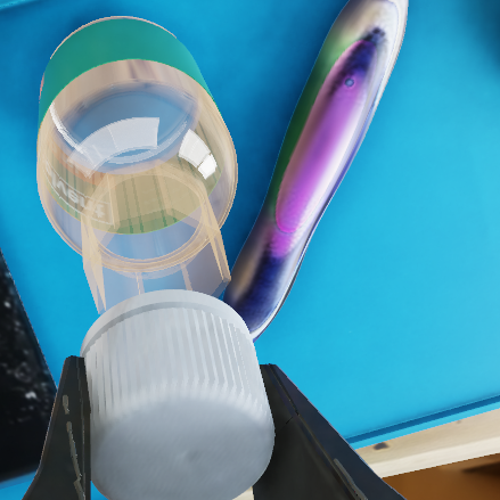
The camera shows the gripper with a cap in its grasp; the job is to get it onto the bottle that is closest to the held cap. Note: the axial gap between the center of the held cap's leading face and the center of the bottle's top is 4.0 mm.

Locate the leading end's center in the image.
(166, 357)

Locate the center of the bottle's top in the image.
(158, 274)

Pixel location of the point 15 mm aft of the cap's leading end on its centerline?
(175, 419)

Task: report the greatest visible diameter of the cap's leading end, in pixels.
174

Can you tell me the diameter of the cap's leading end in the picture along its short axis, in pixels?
127

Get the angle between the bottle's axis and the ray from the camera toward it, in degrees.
33

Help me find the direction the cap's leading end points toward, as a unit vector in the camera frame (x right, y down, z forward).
[-0.11, -0.56, 0.82]

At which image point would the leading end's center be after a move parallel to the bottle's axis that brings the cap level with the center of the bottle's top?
(163, 344)

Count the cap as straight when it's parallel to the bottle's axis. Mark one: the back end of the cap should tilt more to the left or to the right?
right

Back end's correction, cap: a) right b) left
a

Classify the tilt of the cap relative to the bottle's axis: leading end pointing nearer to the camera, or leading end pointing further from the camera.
Nearer

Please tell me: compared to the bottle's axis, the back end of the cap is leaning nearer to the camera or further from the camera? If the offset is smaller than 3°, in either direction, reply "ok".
Further

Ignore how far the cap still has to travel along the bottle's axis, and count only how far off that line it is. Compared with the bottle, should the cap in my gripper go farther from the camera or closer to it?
It should go closer to the camera.

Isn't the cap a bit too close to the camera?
No
